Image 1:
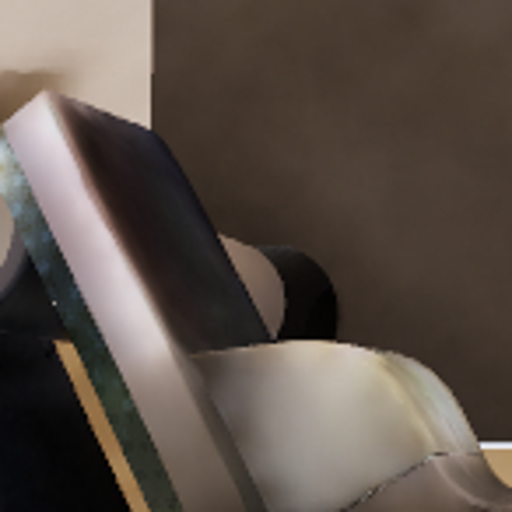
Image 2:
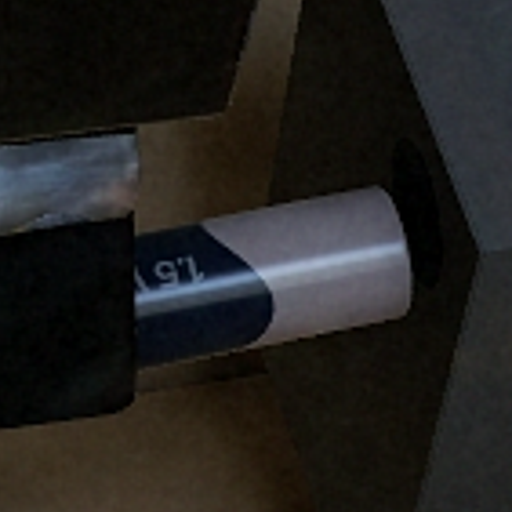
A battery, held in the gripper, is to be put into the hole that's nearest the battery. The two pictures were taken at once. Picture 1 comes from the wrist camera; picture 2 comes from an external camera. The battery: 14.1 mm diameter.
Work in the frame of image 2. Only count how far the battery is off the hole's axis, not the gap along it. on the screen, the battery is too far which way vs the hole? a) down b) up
a
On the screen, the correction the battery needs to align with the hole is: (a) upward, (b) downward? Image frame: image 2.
(a) upward
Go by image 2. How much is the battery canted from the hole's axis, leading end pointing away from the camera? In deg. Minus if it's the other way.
-1
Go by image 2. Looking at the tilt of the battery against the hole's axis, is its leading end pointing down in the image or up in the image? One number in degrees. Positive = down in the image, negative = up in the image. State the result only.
-1
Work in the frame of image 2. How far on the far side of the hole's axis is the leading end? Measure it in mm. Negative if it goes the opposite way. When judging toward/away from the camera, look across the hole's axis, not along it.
-1.0
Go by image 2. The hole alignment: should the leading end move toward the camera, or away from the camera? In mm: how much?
Away, 1.0 mm
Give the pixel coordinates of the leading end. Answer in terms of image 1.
[232, 307]
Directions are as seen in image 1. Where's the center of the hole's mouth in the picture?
[269, 317]
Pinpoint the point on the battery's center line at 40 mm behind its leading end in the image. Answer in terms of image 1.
[31, 252]
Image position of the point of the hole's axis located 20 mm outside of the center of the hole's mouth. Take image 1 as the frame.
[188, 299]
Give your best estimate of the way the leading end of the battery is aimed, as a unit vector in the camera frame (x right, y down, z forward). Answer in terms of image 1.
[0.42, 0.14, 0.90]
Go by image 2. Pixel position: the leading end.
[402, 248]
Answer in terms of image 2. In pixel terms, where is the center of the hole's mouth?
[416, 212]
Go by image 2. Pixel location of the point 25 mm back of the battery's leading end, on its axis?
[175, 294]
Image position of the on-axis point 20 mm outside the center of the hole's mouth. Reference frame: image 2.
[236, 246]
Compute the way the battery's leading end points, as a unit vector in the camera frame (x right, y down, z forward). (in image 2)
[0.95, -0.20, 0.25]
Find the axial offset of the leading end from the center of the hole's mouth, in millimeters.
2.5 mm
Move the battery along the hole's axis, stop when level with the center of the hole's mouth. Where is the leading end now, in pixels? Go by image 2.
[424, 244]
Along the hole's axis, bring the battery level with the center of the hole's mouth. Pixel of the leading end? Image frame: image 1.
[241, 309]
